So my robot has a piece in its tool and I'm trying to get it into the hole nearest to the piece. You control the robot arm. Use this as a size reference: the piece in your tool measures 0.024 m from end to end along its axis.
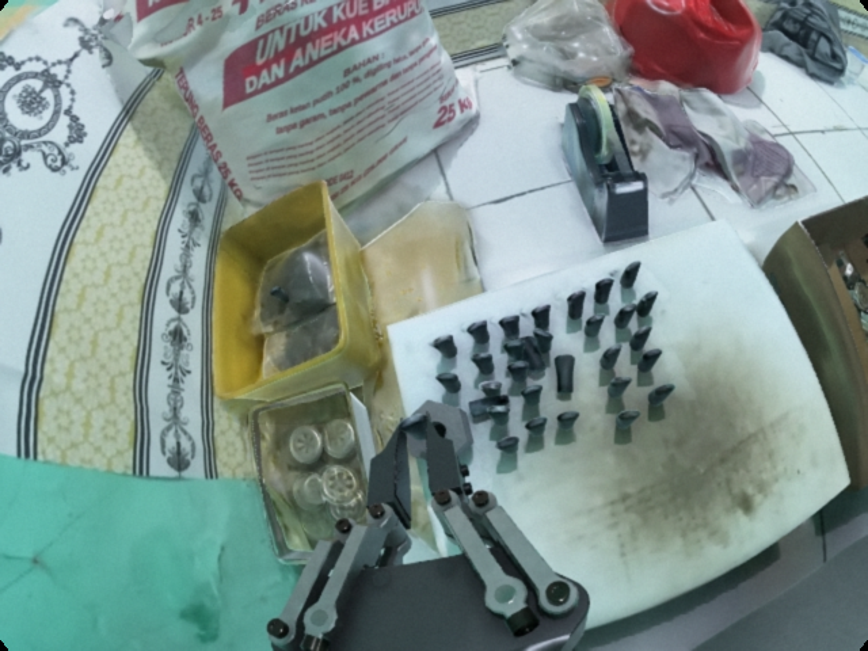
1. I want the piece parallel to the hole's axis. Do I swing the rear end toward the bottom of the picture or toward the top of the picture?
down
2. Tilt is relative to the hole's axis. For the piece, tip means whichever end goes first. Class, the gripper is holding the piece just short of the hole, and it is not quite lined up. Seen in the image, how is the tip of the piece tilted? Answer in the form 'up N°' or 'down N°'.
down 6°
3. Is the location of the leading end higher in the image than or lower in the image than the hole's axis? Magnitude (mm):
1 mm lower
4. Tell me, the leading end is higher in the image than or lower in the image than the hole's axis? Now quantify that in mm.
1 mm lower
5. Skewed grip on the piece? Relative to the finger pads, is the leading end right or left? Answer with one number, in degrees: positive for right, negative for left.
-1
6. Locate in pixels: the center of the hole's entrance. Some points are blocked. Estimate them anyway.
(434, 432)
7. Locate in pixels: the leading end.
(421, 430)
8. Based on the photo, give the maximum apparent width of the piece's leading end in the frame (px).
21
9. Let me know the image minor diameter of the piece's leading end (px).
20
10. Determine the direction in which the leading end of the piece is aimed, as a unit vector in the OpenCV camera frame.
[0.16, 0.44, 0.88]
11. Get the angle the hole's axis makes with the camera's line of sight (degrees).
15
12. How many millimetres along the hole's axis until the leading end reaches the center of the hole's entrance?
Can't tell exactly from nearly end-on: probably 14 to 37 mm. A look from the side would settle it.
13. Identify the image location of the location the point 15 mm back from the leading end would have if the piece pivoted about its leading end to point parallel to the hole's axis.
(412, 428)
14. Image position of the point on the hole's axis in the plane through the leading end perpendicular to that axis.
(423, 429)
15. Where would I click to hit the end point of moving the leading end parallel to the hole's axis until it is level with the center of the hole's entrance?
(432, 433)
